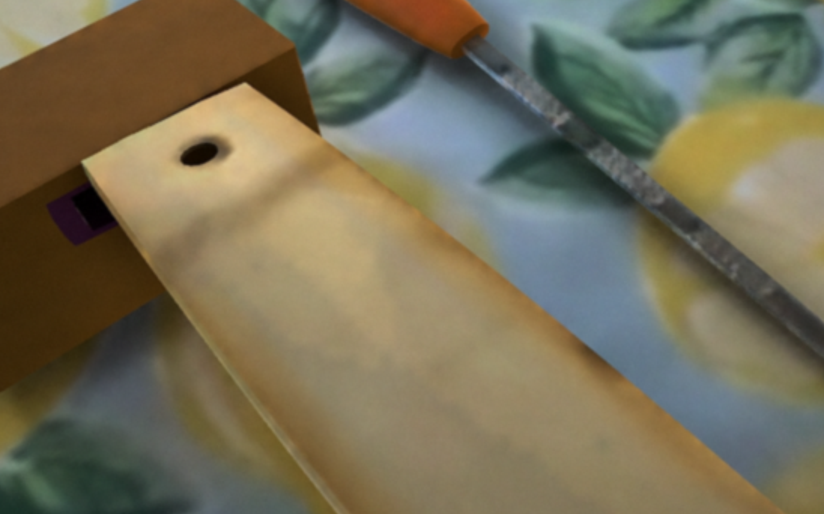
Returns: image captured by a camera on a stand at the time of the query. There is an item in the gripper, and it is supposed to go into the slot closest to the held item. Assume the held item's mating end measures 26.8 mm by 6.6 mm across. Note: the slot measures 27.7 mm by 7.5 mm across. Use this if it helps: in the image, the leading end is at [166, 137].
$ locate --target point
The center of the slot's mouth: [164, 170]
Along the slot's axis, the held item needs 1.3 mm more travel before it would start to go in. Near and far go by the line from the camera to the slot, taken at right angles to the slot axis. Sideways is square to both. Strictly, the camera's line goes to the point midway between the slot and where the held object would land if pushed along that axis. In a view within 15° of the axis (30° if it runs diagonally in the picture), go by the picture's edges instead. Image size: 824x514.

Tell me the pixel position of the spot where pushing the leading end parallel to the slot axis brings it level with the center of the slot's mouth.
[162, 133]
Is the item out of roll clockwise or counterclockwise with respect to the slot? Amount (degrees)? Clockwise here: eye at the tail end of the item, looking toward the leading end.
clockwise, 3°
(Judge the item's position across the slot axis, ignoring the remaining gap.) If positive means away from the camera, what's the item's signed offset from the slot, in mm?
-5 mm
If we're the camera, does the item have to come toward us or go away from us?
away from us
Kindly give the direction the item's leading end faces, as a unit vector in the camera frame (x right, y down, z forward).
[-0.58, -0.54, 0.61]
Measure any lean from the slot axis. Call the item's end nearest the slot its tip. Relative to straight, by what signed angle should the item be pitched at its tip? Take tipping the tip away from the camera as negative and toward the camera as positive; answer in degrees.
+4°
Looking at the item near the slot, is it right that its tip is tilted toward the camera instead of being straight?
No
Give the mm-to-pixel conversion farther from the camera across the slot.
5.7
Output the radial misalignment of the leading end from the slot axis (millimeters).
6 mm
